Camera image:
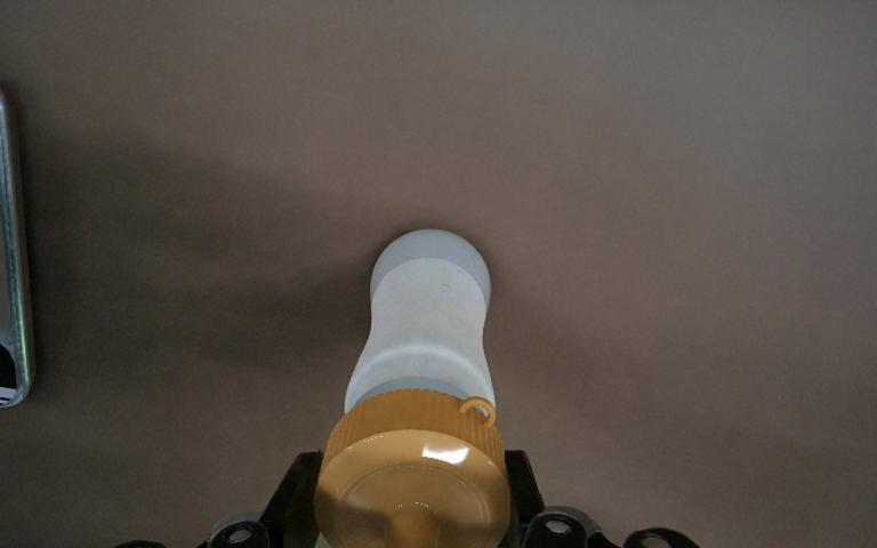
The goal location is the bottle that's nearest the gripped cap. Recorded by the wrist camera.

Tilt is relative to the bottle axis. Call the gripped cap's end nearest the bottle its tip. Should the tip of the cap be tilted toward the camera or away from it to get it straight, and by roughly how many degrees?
Away from the camera, 4°
